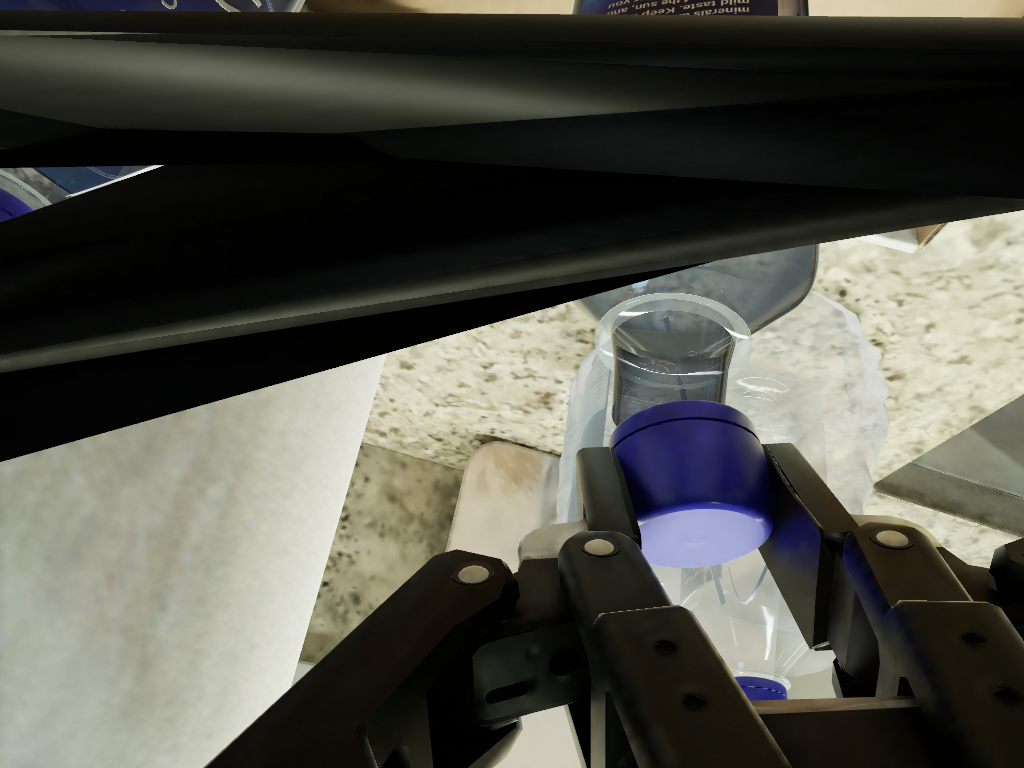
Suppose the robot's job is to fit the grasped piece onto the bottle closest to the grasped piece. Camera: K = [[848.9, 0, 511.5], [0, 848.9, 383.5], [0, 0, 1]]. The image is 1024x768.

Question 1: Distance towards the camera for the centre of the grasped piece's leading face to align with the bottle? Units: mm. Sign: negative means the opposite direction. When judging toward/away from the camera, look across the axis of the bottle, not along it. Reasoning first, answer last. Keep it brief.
Leading end at x=680, y=439, bottle at x=667, y=418
Gap along the axis ≈ 4.9 mm
Pushed straight on, it lands at x=681, y=418
Its miss has a component of 1.2 px closer to the camera
Scale that way ≈ 2.6 px/mm
Offset = 1.2 / 2.6 = 0.5 mm
Answer: -0.5
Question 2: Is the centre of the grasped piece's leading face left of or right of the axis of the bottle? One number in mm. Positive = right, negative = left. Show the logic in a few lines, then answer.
Leading end at x=680, y=439, bottle at x=667, y=418
Gap along the axis ≈ 4.9 mm
Pushed straight on, it lands at x=681, y=418
Its miss has a component of 14.8 px right
Scale that way ≈ 5.03 px/mm
Offset = 14.8 / 5.03 = 2.9 mm
Answer: +2.9
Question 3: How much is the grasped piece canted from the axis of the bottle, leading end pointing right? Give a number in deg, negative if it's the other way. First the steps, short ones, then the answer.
Leading end at x=680, y=439
20 mm back along its center line: x=693, y=531
If it were straight, that would be at x=675, y=532
The difference has a component of 17.5 px right
At about 5.52 px/mm, that's 17.5 / 5.52 = 3.2 mm
Its rear end leans asin(3.2 / 20) = 9° that way, so its leading end points left
Answer: -9
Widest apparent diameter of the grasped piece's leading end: 150 px
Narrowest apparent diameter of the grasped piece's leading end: 76 px
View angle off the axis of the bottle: 58°
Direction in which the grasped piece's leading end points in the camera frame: [0.00, -0.81, 0.58]
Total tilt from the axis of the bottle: 9°
